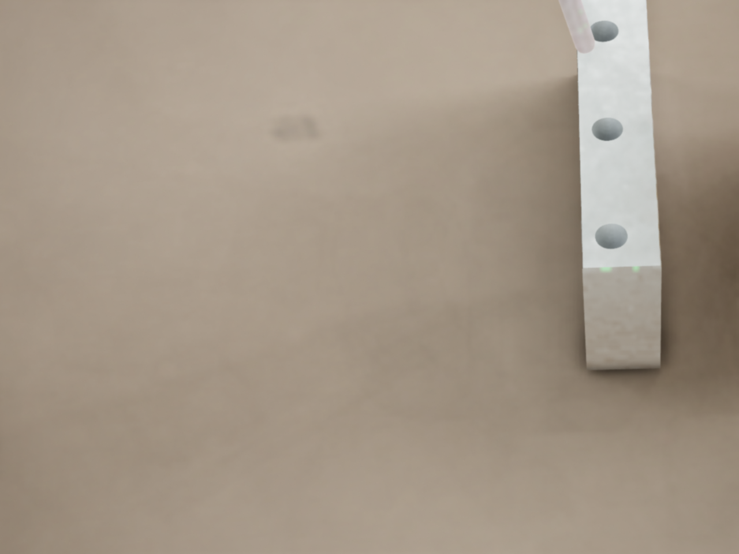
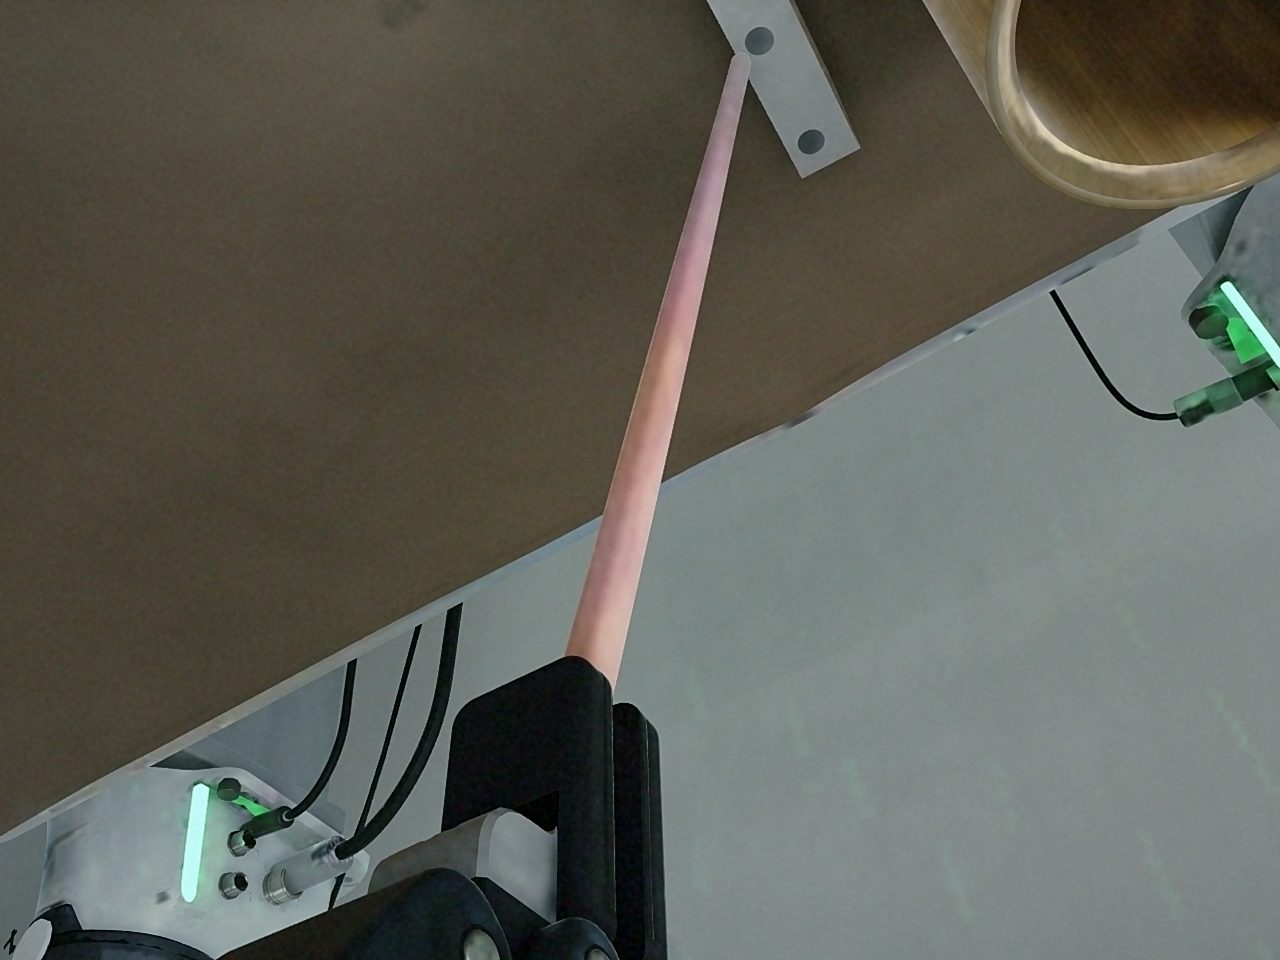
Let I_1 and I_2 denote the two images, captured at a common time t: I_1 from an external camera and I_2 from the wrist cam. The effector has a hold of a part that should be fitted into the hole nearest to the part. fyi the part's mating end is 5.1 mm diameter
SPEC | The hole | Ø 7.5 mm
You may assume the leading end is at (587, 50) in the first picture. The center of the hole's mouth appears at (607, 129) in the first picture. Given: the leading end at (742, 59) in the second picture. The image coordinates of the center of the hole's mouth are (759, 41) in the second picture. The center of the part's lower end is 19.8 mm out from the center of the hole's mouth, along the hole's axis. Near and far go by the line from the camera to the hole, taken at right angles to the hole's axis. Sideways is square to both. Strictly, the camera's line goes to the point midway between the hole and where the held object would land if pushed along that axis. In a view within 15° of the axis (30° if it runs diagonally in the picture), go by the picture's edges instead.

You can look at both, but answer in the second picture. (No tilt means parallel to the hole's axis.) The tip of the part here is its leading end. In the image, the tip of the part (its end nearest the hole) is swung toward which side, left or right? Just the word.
right
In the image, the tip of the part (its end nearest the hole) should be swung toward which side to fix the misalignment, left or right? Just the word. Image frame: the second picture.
left
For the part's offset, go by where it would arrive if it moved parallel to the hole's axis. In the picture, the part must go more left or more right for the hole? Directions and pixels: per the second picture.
More right
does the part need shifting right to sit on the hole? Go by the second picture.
yes
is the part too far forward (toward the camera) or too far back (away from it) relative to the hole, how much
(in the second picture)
too far forward, 6.9 mm
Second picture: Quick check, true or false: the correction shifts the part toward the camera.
False
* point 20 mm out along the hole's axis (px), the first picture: (605, 72)
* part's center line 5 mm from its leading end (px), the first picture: (581, 34)
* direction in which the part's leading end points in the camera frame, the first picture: [0.33, 0.66, 0.68]
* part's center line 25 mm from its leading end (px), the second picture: (729, 110)
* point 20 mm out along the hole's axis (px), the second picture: (771, 76)
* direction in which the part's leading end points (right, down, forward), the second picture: [0.18, -0.71, 0.68]
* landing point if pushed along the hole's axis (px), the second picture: (731, 24)
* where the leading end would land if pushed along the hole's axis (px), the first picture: (589, 106)
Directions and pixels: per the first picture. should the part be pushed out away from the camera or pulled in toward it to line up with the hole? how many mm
pulled in toward the camera, 7.7 mm
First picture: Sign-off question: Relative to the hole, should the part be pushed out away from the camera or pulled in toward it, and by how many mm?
In toward the camera, 7.7 mm
